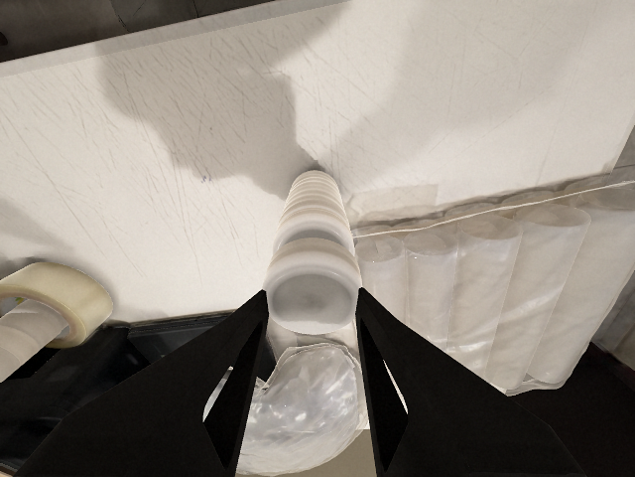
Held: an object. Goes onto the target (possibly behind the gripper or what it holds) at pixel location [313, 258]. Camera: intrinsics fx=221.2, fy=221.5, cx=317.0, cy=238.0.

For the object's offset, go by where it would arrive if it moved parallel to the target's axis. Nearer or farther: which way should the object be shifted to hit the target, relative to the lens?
Nearer
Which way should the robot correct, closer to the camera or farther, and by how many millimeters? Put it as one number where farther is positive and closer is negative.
-5 mm
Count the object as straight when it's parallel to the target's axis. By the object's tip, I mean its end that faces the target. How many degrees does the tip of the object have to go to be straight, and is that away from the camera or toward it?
2.2°, away from the camera
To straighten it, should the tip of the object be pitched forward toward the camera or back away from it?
The tip should be pitched back away from the camera.
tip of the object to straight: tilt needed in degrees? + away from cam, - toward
+2.2°
